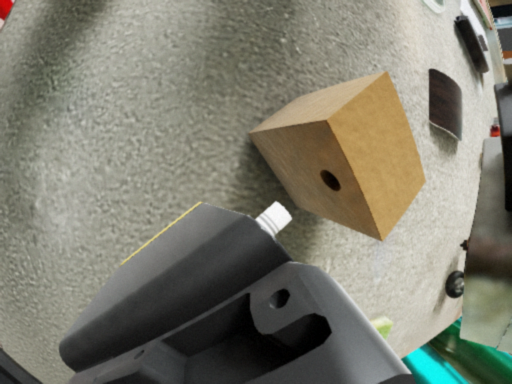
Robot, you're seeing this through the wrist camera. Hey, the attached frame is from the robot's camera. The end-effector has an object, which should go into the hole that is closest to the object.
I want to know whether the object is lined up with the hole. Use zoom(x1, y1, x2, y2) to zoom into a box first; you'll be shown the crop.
zoom(240, 120, 360, 240)
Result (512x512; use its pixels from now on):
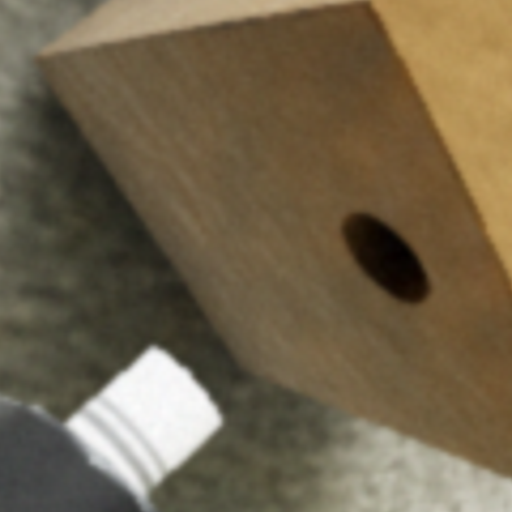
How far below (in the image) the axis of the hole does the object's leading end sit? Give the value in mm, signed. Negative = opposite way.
-4.7
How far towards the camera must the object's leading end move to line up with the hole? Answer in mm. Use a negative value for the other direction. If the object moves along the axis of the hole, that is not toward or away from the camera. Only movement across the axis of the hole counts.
-5.5
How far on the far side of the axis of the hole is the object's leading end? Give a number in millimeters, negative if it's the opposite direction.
-5.5
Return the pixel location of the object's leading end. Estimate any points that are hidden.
[184, 388]
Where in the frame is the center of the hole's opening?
[384, 258]
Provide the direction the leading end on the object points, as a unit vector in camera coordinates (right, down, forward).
[0.75, -0.63, 0.19]
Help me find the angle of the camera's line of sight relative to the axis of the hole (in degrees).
64 degrees
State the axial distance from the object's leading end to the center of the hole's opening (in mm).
29.5 mm
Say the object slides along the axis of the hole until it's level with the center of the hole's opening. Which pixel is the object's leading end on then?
[372, 214]
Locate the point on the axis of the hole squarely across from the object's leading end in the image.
[206, 428]
